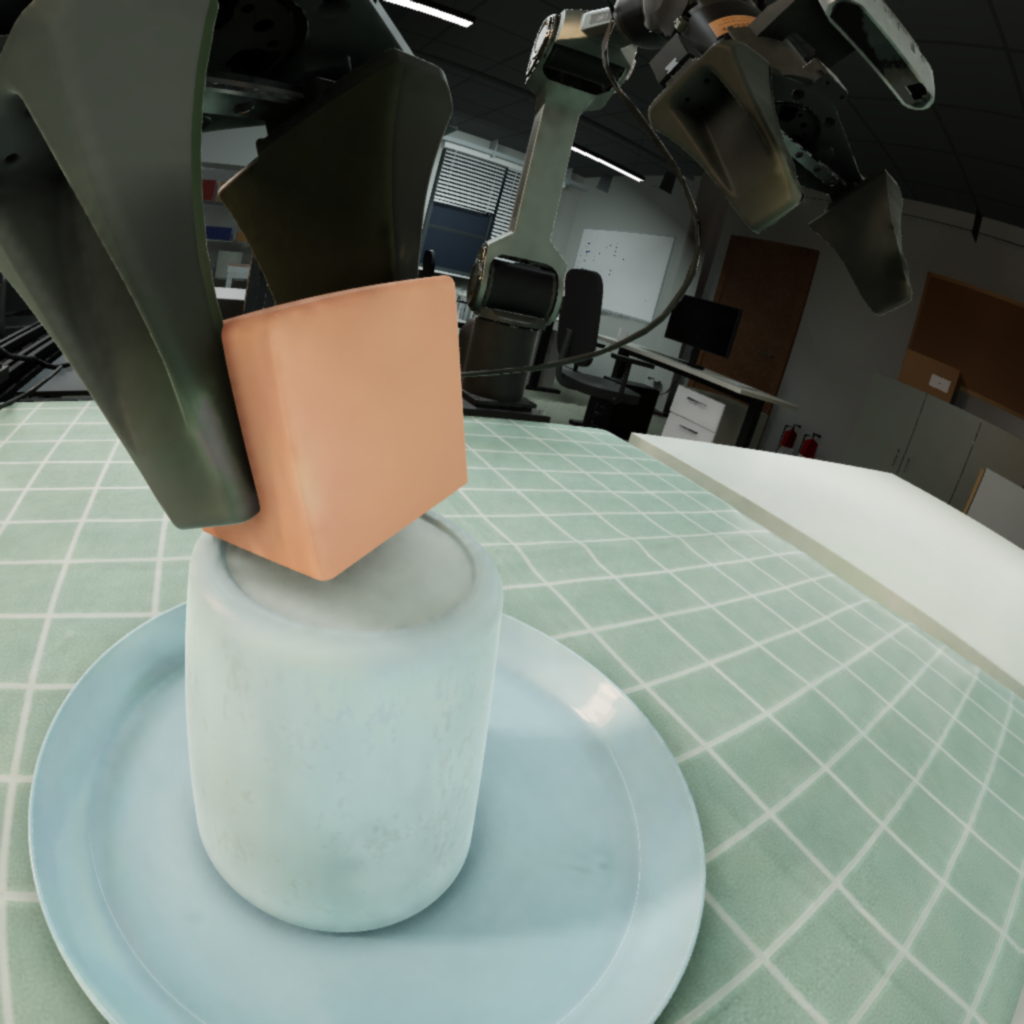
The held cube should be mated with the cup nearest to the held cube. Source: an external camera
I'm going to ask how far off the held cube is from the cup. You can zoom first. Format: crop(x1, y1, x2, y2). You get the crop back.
crop(60, 150, 690, 780)
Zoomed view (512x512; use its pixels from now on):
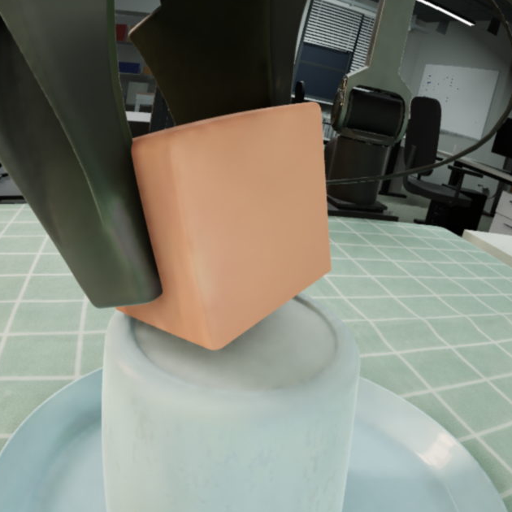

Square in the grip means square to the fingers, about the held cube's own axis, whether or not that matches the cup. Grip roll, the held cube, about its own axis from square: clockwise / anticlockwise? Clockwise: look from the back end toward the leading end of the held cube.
clockwise

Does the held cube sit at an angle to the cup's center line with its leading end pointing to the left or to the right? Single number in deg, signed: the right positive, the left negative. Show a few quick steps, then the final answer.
Leading end at (221, 287)
30 mm back along its center line: (196, 140)
If it were straight, that would be at (242, 140)
The difference has a component of 46.2 px to the left
At about 5.32 px/mm, that's 46.2 / 5.32 = 8.7 mm
Its back end leans asin(8.7 / 30) = 17° that way, so its leading end points to the right
Answer: 17
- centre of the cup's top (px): (234, 327)
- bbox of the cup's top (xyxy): [108, 273, 359, 415]
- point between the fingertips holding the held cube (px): (207, 265)
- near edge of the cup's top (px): (231, 415)
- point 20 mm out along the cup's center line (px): (245, 239)
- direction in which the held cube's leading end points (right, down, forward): [0.06, 0.90, 0.44]
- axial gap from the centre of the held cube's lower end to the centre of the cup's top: 9.1 mm
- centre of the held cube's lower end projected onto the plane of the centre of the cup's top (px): (218, 325)
